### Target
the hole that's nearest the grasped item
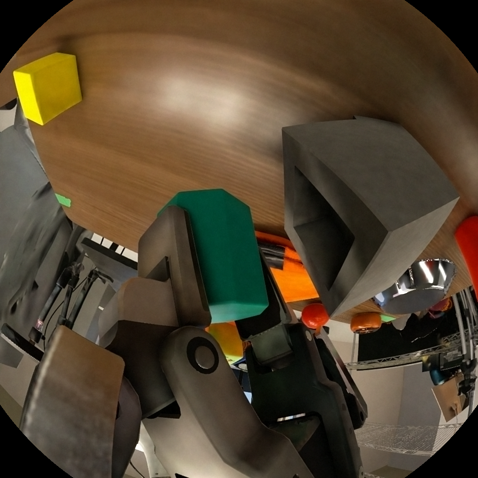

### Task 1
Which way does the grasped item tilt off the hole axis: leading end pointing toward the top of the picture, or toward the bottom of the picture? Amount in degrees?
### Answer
down, 12°
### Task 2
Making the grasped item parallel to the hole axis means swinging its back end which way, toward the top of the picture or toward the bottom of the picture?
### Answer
down
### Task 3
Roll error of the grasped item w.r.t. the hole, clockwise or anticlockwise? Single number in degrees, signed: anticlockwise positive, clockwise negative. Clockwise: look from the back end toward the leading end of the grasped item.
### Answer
-10
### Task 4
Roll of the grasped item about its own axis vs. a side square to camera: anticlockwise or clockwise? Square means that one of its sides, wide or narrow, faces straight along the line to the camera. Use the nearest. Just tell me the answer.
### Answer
anticlockwise
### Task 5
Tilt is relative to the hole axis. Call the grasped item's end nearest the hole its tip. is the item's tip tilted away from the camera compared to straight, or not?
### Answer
yes
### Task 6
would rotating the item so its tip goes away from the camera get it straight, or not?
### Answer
no
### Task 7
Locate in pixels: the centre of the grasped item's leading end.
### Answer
(255, 259)
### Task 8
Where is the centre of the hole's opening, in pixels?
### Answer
(314, 230)
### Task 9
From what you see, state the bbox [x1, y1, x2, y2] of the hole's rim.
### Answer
[292, 164, 355, 291]
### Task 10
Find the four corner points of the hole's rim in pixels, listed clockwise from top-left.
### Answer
(294, 164), (355, 237), (328, 291), (292, 226)
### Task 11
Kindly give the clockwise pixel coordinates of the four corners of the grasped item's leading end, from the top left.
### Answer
(250, 203), (270, 305), (260, 315), (245, 229)
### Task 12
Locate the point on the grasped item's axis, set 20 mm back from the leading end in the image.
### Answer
(203, 263)
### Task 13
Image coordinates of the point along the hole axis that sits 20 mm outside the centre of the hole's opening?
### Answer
(269, 245)
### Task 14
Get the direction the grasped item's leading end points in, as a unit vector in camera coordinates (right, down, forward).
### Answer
[0.99, -0.08, 0.12]
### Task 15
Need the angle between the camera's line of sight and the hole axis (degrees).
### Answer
67°
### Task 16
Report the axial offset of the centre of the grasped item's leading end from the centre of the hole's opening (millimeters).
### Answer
26.6 mm
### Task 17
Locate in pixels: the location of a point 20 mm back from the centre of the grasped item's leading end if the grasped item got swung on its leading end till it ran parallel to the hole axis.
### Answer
(205, 274)
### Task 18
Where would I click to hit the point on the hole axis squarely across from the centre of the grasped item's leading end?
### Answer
(252, 250)
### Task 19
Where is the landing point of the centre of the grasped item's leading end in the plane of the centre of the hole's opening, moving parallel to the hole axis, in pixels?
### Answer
(317, 238)
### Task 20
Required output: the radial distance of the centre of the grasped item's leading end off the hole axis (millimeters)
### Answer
3.6 mm
